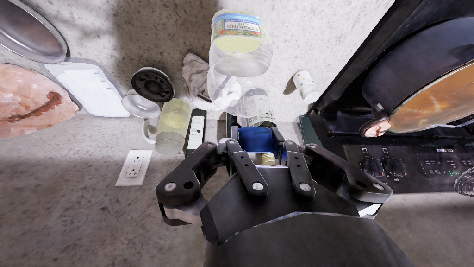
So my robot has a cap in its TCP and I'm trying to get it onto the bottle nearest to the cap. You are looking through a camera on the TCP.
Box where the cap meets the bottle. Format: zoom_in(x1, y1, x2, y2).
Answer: zoom_in(200, 90, 300, 190)
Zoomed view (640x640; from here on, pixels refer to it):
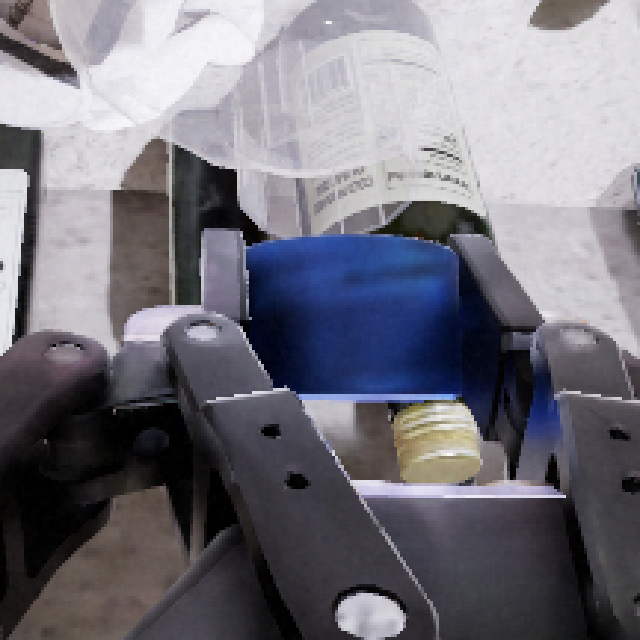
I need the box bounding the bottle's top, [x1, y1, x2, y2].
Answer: [238, 123, 421, 242]
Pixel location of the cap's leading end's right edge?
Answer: (458, 253)
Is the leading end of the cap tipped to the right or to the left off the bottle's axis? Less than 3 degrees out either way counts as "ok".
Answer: right
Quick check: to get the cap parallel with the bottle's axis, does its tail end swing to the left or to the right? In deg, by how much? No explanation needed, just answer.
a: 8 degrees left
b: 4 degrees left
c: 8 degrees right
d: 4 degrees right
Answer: c
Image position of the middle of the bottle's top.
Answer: (329, 188)
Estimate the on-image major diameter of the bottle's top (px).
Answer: 185
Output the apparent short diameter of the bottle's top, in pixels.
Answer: 116
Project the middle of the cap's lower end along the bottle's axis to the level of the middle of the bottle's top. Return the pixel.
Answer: (332, 189)
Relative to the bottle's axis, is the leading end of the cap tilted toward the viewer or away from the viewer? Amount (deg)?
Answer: 24 degrees toward
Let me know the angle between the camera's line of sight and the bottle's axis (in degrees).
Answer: 51
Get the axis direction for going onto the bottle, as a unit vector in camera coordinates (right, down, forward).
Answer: [-0.06, -0.83, 0.56]
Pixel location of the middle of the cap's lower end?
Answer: (342, 256)
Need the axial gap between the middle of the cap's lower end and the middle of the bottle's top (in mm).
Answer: 16
